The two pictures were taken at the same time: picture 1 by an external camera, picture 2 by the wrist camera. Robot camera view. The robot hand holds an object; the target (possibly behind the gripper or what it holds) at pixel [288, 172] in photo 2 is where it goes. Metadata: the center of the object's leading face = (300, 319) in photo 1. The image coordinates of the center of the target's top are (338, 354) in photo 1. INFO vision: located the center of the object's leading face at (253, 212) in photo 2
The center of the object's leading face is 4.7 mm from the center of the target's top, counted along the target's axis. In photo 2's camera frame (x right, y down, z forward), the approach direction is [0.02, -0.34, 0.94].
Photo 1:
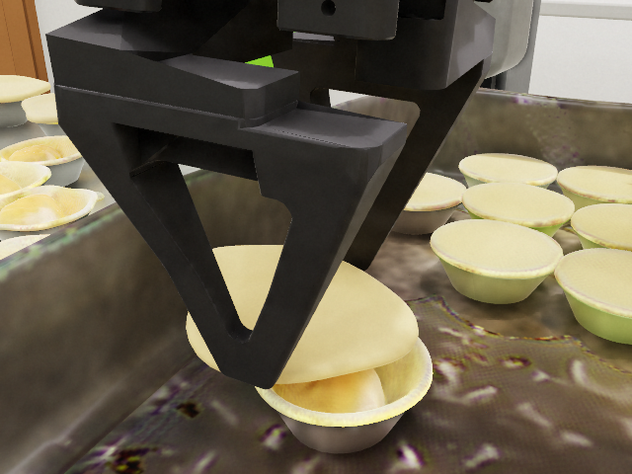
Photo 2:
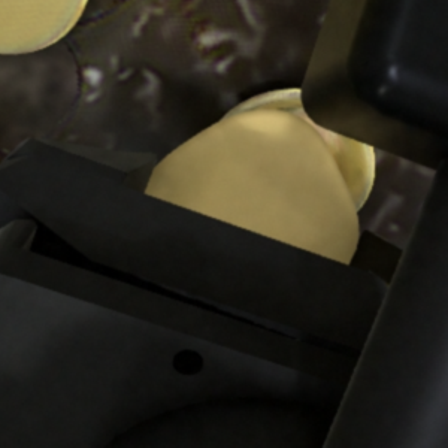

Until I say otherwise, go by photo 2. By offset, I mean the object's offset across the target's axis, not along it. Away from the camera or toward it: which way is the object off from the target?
away
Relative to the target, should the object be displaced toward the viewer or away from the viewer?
Toward the viewer
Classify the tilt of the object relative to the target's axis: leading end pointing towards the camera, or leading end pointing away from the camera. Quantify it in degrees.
away, 3°
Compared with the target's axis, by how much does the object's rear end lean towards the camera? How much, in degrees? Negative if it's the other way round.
3
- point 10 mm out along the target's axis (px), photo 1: (339, 324)
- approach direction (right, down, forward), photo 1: [0.00, 0.91, 0.42]
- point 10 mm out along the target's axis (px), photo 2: (290, 188)
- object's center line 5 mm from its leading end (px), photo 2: (253, 220)
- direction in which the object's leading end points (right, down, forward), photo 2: [0.01, -0.29, 0.96]
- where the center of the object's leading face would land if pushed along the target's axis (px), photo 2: (254, 204)
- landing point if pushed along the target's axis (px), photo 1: (300, 332)
